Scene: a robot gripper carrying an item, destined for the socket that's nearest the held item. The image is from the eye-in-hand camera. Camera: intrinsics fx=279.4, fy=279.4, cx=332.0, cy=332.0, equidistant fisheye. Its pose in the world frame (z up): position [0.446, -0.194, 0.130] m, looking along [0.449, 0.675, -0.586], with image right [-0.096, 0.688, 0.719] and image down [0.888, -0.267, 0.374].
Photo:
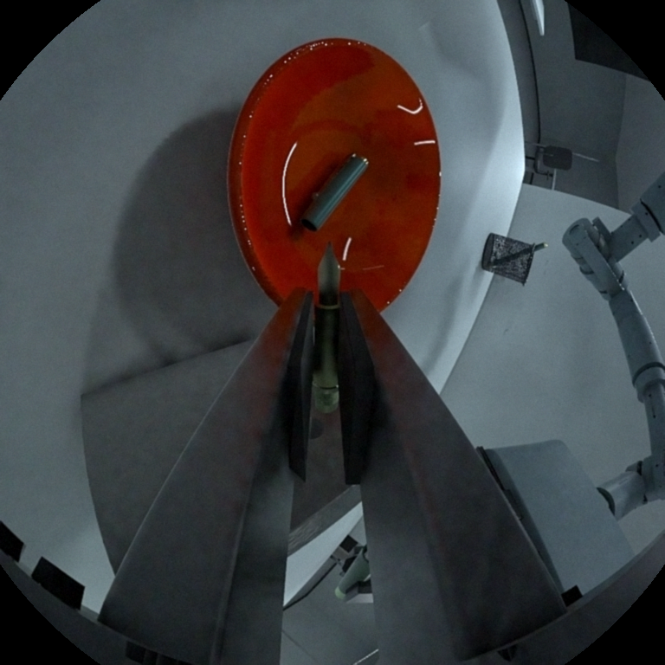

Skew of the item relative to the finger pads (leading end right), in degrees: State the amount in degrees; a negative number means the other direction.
0
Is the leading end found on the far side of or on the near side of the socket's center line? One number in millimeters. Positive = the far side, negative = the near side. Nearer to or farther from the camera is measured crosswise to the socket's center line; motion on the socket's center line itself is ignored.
5.0
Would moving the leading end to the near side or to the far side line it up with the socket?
near side
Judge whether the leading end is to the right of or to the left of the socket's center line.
right
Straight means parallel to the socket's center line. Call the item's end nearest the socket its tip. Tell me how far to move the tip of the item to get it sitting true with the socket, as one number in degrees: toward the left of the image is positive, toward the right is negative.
4°
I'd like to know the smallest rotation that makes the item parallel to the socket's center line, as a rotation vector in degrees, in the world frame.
[0, 3, -2]
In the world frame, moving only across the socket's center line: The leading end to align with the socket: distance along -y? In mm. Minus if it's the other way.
7.6
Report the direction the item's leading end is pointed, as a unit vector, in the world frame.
[1.00, 0.04, 0.06]
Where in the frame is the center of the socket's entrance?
(309, 427)
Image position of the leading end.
(326, 406)
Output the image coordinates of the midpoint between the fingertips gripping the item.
(326, 331)
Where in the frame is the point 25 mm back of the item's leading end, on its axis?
(327, 349)
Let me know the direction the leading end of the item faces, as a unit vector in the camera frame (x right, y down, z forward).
[-0.03, 0.90, 0.44]
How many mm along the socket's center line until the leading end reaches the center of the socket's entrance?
7.7 mm
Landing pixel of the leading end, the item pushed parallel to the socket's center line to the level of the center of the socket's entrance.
(324, 420)
